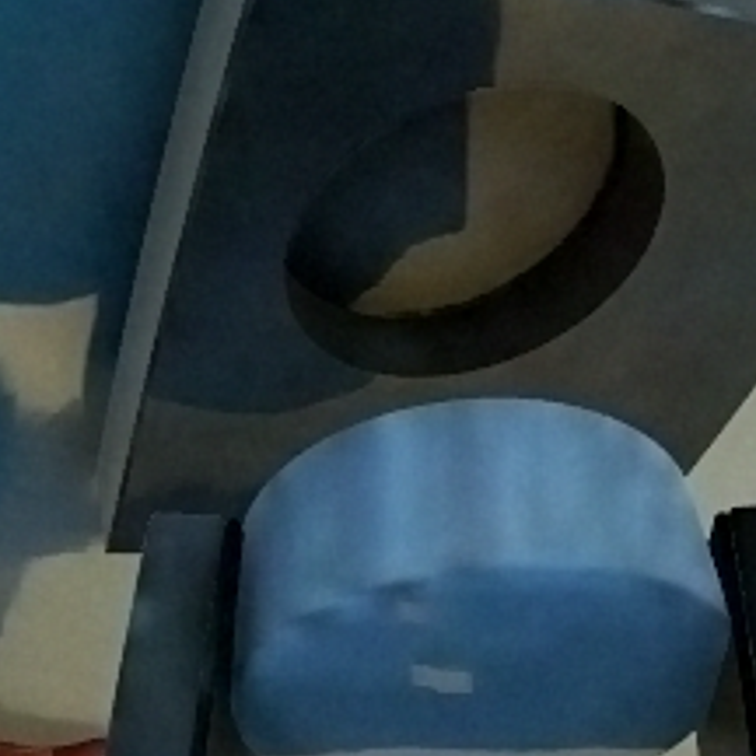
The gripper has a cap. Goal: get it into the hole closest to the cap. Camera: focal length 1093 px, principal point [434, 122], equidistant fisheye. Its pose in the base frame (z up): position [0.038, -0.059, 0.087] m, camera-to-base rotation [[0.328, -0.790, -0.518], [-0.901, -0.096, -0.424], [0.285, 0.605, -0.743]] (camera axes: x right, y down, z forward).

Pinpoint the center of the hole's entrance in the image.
[482, 246]

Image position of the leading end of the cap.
[469, 558]

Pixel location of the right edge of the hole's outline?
[664, 171]

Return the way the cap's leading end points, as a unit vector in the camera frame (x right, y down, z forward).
[-0.08, -0.50, 0.86]

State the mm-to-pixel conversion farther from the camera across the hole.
6.5

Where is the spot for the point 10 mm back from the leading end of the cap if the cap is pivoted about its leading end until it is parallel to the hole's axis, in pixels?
[506, 659]

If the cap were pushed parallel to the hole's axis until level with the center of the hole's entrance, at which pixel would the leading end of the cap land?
[379, 306]

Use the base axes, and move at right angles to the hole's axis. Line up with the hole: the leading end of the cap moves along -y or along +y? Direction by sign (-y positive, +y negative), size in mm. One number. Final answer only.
8

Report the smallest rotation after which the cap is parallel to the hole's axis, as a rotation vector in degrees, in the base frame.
[14, -5, 0]

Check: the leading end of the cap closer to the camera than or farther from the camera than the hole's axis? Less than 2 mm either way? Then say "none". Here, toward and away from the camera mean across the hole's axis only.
Farther

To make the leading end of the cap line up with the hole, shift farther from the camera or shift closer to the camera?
Closer

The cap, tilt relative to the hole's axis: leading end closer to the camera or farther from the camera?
Farther

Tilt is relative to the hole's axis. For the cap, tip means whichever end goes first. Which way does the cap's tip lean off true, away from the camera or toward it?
Away

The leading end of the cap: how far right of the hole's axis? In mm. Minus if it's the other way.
-12

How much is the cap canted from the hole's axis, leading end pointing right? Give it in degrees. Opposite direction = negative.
9

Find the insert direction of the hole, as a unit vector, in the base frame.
[0.00, 0.00, -1.00]

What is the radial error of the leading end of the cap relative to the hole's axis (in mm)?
12
